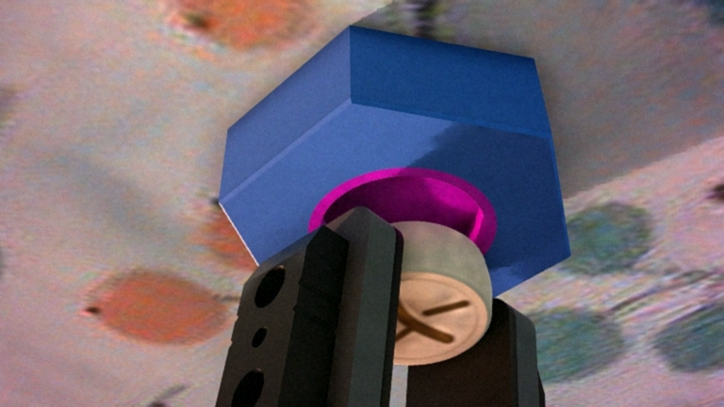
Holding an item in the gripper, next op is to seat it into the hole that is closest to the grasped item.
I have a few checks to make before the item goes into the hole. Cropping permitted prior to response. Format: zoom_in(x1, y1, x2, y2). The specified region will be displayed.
zoom_in(180, 40, 540, 400)
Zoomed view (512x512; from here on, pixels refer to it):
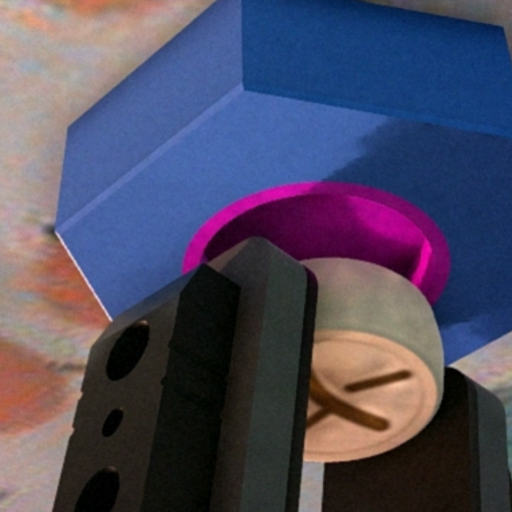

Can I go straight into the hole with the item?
Not yet. Tilt the item's back end 4° further from the camera, pivoting on its leading end. Shift the item 0.8 mm to the left and 6.2 mm nearer to the camera. Then slide it straight in.
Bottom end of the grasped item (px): (327, 329)
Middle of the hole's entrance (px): (316, 274)
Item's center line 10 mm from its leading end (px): (330, 398)
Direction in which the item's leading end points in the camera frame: [0.00, -0.70, 0.71]
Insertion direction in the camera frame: [-0.02, -0.75, 0.66]
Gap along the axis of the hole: 3.2 mm
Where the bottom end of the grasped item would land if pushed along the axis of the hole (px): (325, 307)
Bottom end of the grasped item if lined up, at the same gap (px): (317, 296)
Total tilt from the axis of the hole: 4°
